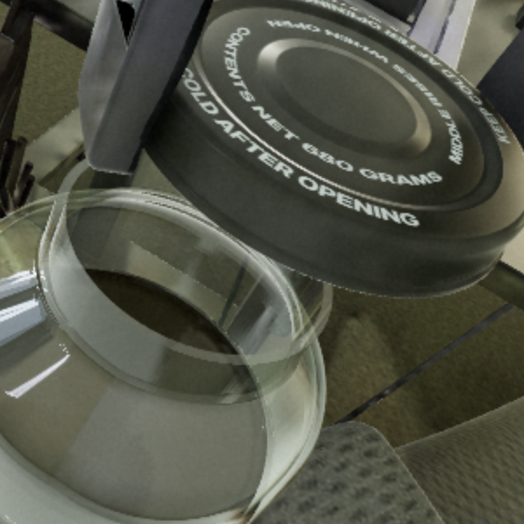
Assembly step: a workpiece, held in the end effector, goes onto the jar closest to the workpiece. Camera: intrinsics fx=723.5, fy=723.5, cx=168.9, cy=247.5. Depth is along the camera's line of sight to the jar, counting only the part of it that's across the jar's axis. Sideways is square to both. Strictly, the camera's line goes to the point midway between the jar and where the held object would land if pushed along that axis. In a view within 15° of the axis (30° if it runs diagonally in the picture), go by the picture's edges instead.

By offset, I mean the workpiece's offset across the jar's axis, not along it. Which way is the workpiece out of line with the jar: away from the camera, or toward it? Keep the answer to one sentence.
It is out of line toward the camera.
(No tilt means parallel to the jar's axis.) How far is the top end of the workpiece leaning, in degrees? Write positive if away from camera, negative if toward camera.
-2°
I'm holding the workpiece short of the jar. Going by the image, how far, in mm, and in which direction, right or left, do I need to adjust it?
9.3 mm, left
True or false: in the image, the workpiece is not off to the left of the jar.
True
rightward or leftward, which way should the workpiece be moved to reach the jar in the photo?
leftward
